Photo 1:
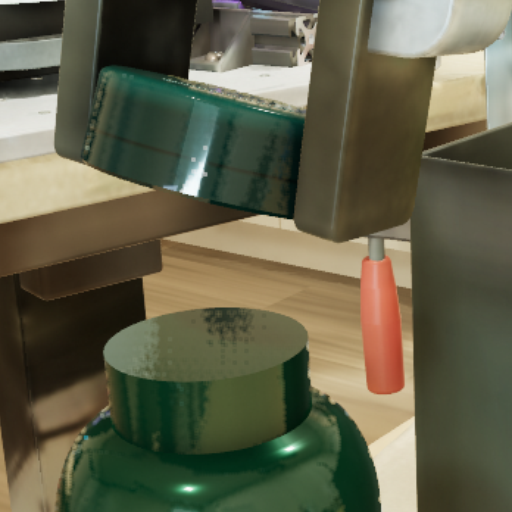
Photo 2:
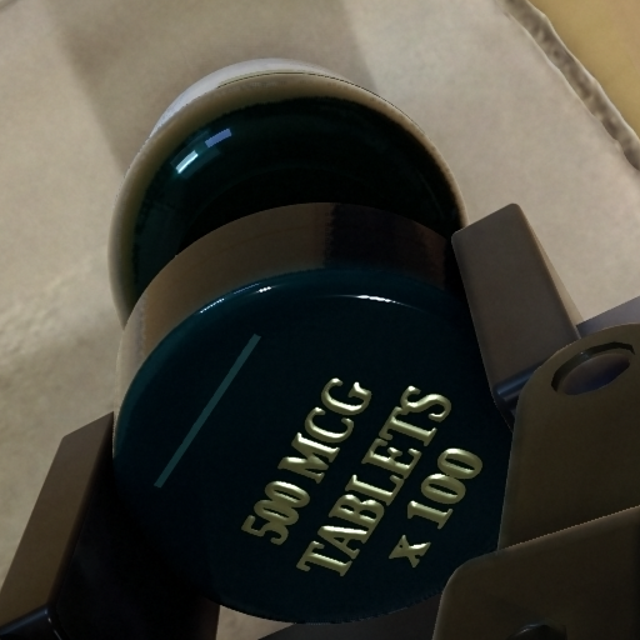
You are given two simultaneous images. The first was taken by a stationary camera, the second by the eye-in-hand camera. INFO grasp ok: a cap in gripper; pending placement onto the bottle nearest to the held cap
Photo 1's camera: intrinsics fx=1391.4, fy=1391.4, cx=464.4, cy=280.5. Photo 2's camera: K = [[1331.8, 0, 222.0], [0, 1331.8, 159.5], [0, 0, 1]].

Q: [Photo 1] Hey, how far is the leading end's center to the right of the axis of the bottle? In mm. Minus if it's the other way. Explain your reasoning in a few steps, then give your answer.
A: Leading end at (217, 190), bottle at (207, 341)
Gap along the axis ≈ 23.0 mm
Pushed straight on, it lands at (227, 336)
Its miss has a component of 21.3 px to the right
Scale that way ≈ 6.71 px/mm
Offset = 21.3 / 6.71 = 3.2 mm
Final answer: 3.2

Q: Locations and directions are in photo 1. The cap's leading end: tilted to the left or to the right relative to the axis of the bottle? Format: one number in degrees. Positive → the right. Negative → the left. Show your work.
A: Leading end at (217, 190)
10 mm back along its center line: (232, 123)
If it were straight, that would be at (212, 123)
The difference has a component of 20.2 px to the right
At about 6.98 px/mm, that's 20.2 / 6.98 = 2.9 mm
Its tail end leans asin(2.9 / 10) = 17° that way, so its leading end points to the left
Final answer: -17

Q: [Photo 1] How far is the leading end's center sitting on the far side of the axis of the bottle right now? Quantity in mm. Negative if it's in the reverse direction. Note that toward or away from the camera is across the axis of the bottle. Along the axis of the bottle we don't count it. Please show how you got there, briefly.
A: Leading end at (217, 190), bottle at (207, 341)
Gap along the axis ≈ 23.0 mm
Pushed straight on, it lands at (227, 336)
Its miss has a component of 3.8 px further from the camera
Scale that way ≈ 2.36 px/mm
Offset = 3.8 / 2.36 = 1.6 mm
Final answer: 1.6

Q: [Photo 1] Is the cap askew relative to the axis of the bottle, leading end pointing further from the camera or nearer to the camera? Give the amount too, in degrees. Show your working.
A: If it were straight, the cap would be seen about 75° from end-on
It's seen about 84° from end-on
Its tail end leans 84 - 75 = 9° further from the camera, so its leading end points nearer to the camera
Final answer: Nearer, 9 degrees
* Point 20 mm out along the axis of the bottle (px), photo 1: (196, 214)
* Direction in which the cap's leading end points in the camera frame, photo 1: [-0.24, 0.96, 0.12]
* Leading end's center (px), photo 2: (314, 377)
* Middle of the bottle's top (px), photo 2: (299, 296)
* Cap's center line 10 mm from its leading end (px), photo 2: (325, 438)
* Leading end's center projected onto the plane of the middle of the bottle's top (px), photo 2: (303, 326)

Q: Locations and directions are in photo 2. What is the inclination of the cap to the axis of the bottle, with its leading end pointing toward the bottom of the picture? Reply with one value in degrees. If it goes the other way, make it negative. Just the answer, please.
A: -19

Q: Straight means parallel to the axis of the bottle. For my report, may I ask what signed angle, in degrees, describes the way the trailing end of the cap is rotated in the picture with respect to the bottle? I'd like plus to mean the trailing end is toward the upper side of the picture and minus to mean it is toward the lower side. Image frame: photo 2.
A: -19°
